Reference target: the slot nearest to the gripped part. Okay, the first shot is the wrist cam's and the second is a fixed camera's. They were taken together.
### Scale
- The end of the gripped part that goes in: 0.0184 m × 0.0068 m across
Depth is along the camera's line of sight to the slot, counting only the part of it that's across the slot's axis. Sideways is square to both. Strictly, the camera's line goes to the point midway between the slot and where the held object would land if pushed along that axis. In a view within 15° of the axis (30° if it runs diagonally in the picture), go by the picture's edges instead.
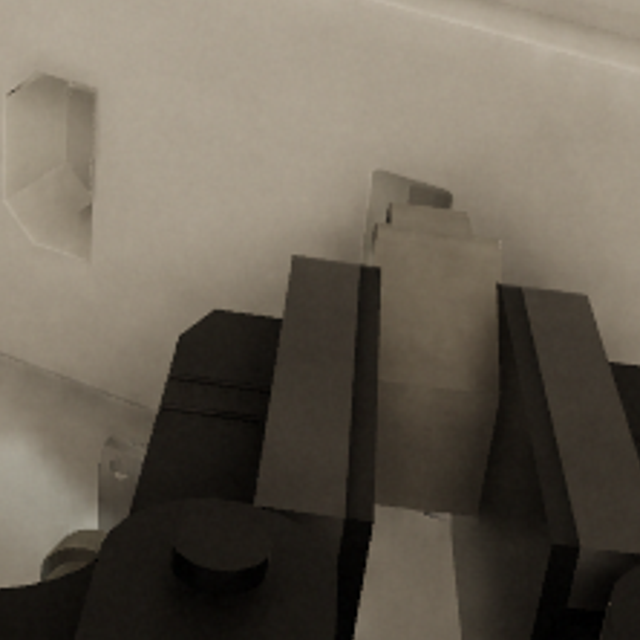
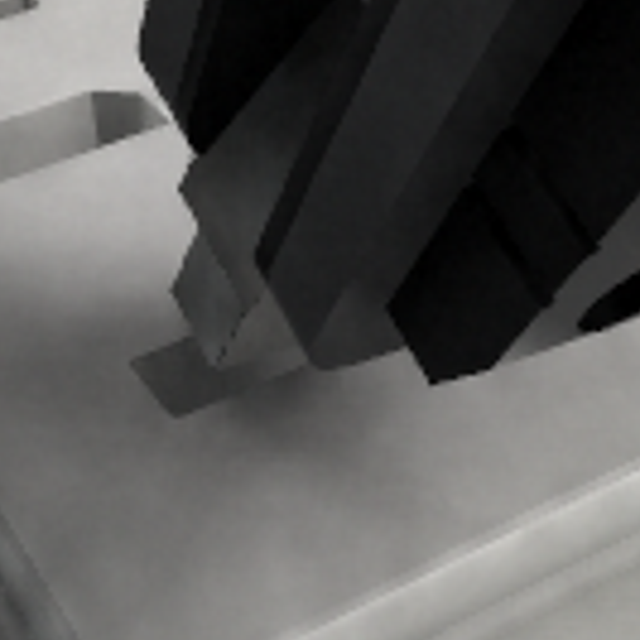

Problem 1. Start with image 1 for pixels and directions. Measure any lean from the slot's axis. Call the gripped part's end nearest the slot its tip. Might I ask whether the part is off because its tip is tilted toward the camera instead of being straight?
No
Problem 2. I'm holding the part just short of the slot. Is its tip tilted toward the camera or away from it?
Away from the camera.
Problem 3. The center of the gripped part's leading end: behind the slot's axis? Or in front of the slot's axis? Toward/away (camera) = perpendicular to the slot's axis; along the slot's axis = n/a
in front
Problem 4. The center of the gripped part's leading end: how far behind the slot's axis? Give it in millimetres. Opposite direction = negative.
-2.9
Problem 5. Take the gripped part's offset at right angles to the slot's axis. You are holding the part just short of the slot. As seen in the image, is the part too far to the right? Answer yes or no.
Yes
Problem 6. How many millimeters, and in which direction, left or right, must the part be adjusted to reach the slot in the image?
2.7 mm, left
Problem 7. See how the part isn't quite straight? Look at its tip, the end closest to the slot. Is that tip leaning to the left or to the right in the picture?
Left
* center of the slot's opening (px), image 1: x=398, y=277
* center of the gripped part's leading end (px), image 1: x=412, y=307
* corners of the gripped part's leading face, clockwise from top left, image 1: x=389, y=201, x=469, y=212, x=434, y=409, x=357, y=399
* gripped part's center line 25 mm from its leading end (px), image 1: x=424, y=445
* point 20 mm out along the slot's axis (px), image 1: x=297, y=385
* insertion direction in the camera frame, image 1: [0.41, -0.39, 0.83]
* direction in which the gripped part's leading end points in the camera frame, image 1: [-0.02, -0.33, 0.94]
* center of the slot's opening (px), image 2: x=265, y=340
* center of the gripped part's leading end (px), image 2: x=304, y=297
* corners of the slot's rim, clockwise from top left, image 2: x=126, y=360, x=347, y=271, x=402, y=321, x=174, y=418
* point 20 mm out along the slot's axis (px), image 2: x=253, y=101
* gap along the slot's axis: 5.9 mm
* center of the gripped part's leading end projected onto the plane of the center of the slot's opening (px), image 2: x=305, y=362
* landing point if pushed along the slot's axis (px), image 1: x=438, y=278
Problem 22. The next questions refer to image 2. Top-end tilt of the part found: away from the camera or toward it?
The top end is tilted 17° toward the camera.
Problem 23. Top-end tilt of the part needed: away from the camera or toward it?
The top end needs tilting 17° away from the camera.
